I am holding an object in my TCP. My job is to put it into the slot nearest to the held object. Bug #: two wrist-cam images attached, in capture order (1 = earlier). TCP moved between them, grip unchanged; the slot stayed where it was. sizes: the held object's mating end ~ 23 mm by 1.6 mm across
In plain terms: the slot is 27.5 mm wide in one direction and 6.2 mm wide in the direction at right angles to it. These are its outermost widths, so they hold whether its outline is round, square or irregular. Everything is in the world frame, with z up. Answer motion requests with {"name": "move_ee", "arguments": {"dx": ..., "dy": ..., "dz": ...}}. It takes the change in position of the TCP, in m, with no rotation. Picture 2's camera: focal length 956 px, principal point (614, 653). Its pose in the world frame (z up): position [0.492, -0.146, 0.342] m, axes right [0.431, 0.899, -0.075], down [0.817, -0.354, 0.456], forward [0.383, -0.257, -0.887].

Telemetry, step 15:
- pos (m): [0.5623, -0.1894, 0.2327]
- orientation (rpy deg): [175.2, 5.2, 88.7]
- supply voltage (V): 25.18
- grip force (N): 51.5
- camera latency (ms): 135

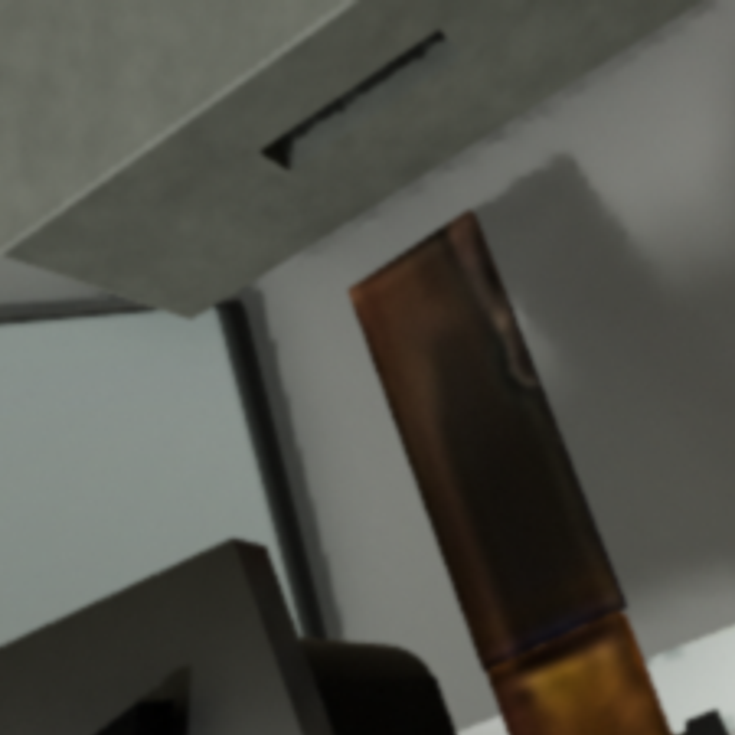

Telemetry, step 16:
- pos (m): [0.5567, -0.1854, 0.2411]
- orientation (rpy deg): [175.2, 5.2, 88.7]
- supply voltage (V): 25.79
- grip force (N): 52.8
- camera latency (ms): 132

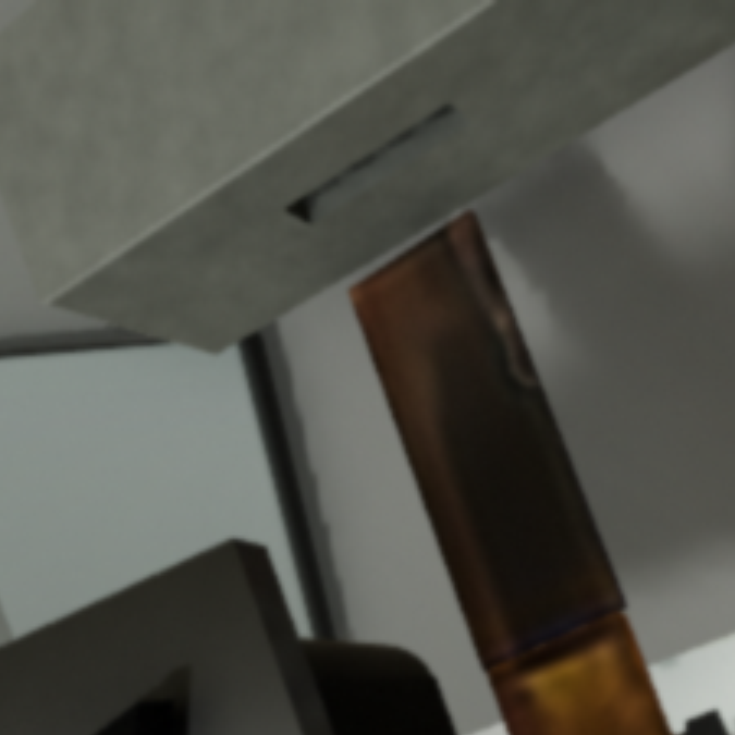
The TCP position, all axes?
[0.5567, -0.1854, 0.2411]
